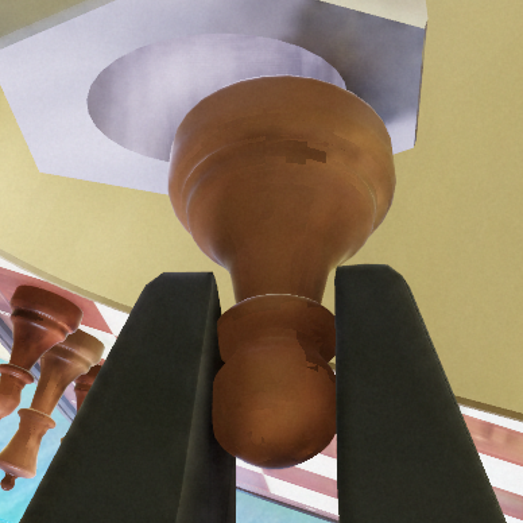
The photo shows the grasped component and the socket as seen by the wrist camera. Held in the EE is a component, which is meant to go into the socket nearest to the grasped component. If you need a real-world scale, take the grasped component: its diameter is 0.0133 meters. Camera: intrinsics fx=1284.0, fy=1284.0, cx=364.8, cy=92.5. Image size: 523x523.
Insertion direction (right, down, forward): [-0.08, -0.86, 0.51]
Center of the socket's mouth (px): (218, 105)
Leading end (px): (282, 151)
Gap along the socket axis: 3.1 mm

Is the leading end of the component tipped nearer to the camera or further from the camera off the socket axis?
Further

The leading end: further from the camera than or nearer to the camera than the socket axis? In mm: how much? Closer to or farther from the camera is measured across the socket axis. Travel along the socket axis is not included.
0.5 mm further

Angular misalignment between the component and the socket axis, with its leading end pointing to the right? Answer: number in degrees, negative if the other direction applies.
3
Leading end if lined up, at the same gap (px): (219, 150)
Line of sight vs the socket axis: 59°
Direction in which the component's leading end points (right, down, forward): [-0.04, -0.70, 0.71]
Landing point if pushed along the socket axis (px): (280, 106)
